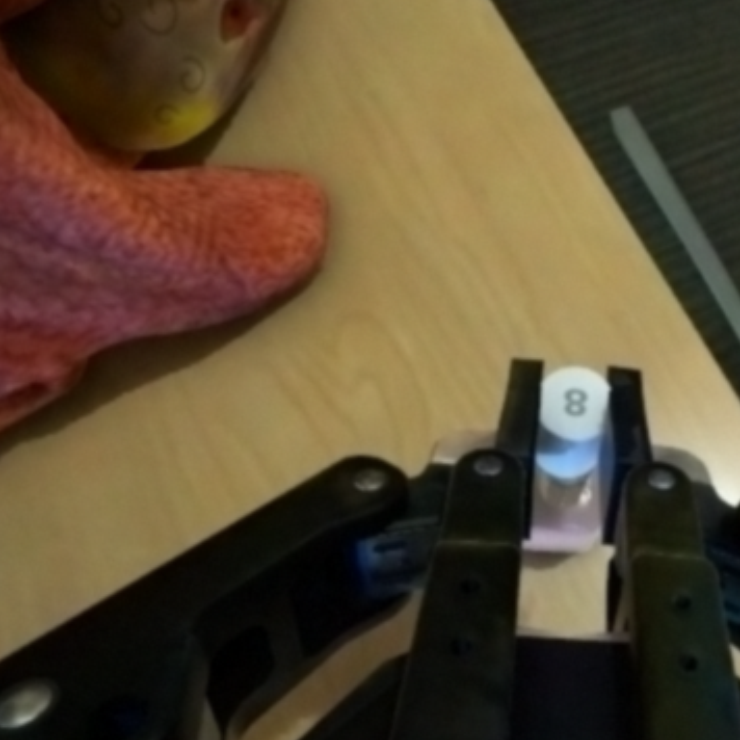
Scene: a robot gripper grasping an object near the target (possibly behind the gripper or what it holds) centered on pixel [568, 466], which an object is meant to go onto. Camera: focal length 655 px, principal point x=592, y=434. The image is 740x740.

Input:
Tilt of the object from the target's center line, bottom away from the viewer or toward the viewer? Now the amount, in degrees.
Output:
Toward, 1 degree
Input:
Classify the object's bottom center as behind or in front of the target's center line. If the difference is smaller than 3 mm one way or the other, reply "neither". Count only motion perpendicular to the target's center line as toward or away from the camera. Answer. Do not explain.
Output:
neither
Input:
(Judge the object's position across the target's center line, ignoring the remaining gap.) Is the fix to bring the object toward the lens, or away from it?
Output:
Toward the lens, 1.9 mm.
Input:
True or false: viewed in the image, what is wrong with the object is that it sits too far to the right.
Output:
False
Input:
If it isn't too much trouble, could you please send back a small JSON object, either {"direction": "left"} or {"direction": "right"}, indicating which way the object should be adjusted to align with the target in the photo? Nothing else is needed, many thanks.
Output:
{"direction": "right"}
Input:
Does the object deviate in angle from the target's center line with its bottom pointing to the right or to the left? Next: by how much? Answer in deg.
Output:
Right, 1 degree
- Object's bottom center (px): x=566, y=443
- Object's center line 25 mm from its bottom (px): x=574, y=406
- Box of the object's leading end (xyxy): [530, 410, 602, 478]
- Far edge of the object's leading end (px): x=574, y=411
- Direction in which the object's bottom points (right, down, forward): [-0.10, 0.33, 0.94]
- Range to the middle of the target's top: 17.5 cm
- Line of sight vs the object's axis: 19 degrees
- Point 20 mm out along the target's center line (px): x=574, y=443
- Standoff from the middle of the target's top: 12.6 mm
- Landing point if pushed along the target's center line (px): x=563, y=457
